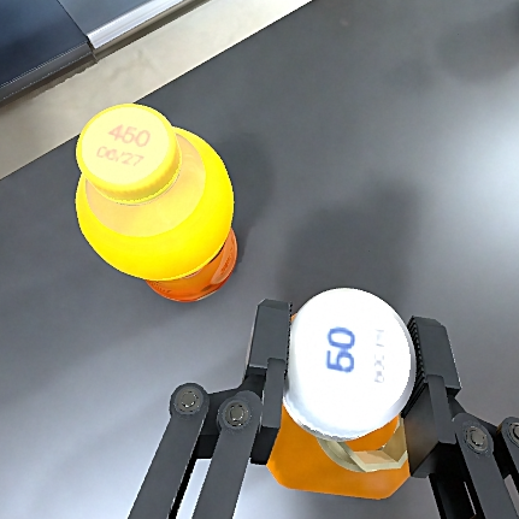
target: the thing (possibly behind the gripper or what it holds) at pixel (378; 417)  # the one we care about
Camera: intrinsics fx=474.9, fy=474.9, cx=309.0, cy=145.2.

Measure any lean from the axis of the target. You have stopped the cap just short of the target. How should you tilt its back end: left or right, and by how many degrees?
Left, 3°
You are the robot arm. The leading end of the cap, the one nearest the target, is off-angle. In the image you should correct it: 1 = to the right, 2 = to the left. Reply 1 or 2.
1
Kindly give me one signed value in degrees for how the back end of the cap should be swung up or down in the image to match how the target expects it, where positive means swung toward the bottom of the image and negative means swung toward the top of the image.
+14°
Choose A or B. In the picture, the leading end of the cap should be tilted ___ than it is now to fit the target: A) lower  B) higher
B
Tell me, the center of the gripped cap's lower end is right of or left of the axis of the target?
left
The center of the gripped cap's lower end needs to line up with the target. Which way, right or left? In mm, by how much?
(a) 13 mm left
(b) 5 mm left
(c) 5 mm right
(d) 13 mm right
d
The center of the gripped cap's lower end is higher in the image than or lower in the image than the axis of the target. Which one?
higher
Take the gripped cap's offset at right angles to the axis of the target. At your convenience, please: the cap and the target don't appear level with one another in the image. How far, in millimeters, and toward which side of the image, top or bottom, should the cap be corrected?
Toward the bottom, 12 mm
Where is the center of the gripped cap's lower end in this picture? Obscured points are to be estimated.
(335,371)
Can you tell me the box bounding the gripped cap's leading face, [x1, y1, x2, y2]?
[276, 310, 393, 441]
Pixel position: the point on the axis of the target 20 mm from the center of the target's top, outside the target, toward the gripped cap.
(398,427)
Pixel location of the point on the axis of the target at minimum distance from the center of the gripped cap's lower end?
(387,421)
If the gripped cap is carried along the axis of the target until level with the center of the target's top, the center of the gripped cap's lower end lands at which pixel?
(330,369)
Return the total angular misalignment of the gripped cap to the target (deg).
14
